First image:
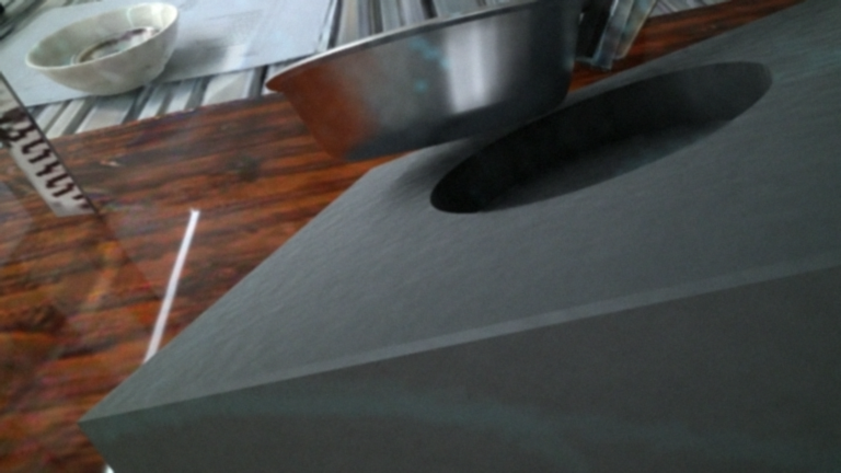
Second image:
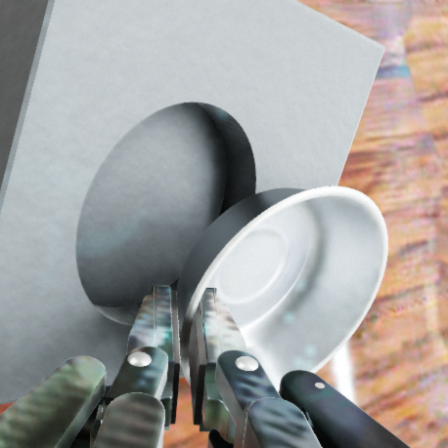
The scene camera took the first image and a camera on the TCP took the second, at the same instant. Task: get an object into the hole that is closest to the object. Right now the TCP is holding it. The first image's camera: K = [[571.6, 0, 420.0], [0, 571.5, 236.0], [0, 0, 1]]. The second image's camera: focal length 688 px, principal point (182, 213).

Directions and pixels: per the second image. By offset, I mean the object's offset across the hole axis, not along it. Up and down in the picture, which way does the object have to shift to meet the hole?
Up

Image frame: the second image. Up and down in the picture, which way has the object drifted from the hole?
Down

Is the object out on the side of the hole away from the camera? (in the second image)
Yes

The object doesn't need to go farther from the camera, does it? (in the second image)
No, it doesn't.

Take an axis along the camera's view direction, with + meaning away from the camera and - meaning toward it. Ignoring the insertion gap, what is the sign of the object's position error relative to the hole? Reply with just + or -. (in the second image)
+

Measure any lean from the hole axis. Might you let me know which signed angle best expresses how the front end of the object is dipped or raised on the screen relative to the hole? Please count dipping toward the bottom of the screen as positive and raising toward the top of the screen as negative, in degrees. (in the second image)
-11°

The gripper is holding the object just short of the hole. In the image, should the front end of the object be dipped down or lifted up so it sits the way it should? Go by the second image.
down

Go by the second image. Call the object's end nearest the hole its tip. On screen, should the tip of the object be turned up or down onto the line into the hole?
down

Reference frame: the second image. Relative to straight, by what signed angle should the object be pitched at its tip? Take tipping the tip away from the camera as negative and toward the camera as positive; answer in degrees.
+5°
